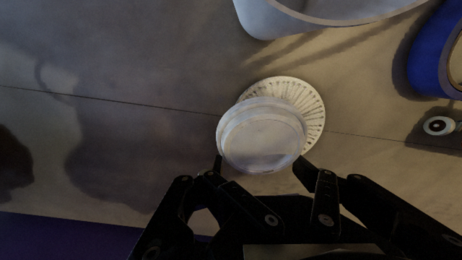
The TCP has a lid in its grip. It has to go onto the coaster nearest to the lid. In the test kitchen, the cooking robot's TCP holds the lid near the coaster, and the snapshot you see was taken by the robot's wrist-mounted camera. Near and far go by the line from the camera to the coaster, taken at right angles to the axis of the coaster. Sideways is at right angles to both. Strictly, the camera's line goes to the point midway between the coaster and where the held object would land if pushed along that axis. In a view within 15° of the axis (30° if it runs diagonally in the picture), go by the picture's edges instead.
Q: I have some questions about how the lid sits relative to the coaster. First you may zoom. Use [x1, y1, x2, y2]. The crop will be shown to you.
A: [160, 10, 370, 220]
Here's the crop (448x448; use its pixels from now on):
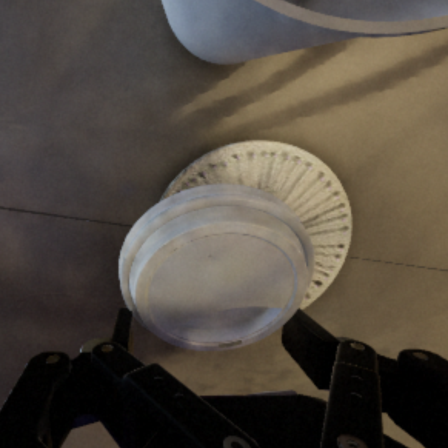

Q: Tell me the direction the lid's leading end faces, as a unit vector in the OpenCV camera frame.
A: [0.00, -0.58, 0.82]

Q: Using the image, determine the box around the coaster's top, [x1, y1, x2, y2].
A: [149, 140, 352, 329]

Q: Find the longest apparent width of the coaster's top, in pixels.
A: 210

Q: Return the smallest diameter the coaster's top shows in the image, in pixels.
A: 182

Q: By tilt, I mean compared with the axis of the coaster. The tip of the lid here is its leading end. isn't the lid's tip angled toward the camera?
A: yes

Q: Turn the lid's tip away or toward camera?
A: away

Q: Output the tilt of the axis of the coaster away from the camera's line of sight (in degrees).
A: 26

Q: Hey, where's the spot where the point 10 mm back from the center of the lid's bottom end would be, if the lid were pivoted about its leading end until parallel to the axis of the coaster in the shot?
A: (215, 281)

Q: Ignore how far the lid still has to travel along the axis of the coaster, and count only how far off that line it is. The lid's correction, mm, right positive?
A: 21.7 mm

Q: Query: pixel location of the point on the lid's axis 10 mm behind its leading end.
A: (215, 285)

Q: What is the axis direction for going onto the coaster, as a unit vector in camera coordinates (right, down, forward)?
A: [0.03, -0.38, 0.92]

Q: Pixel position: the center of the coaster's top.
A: (248, 247)

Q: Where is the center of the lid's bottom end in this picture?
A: (211, 272)

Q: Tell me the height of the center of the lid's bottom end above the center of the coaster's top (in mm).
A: 15.7

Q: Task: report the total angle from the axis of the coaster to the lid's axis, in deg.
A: 13
